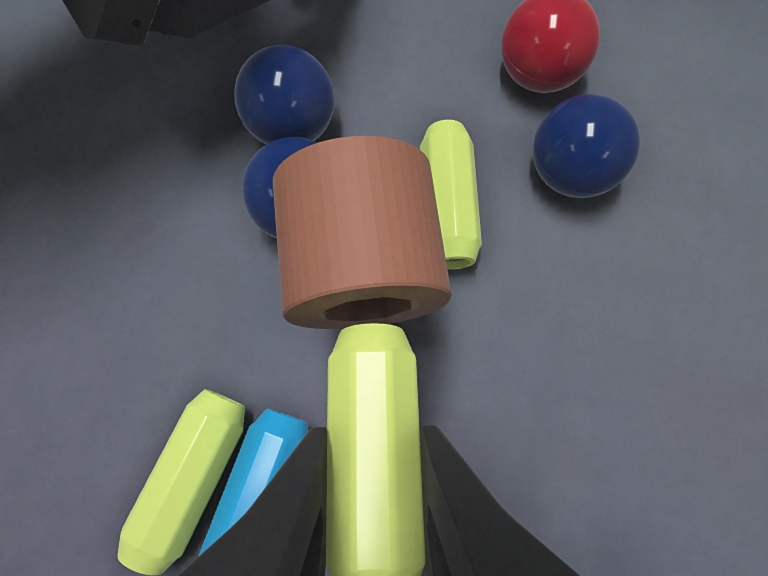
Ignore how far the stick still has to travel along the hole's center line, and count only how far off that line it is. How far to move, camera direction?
1.7 mm away from the camera.

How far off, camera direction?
1.7 mm too close to the camera.

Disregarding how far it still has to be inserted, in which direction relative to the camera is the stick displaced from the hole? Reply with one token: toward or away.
toward

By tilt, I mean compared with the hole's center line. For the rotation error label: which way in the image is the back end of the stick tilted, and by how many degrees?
Left, 6°

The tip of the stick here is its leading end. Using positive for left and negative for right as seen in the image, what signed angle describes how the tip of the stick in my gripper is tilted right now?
-6°

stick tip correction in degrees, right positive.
-6

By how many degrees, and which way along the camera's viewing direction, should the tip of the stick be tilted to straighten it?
4° toward the camera
